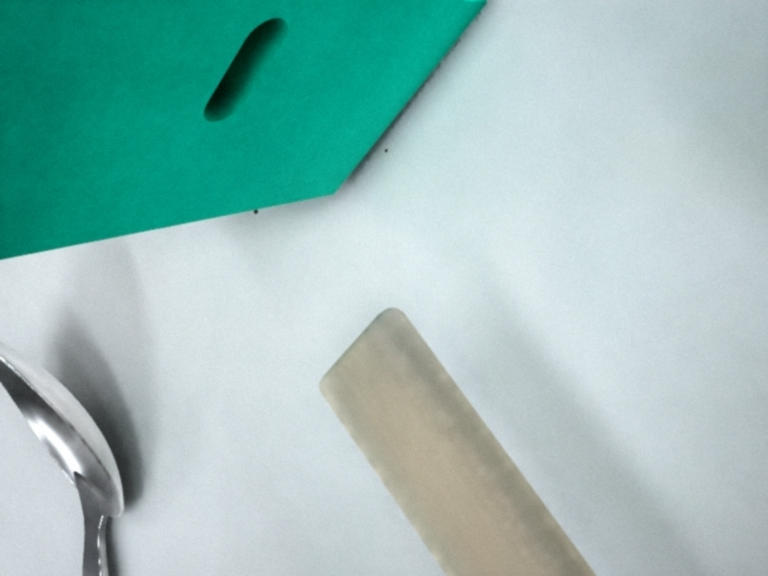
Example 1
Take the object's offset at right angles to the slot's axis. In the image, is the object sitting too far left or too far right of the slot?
Left
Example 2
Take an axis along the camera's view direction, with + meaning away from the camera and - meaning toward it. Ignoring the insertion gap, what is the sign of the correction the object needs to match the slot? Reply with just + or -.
-
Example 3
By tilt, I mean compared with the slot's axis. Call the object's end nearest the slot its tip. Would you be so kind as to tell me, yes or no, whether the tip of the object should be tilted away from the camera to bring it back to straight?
No
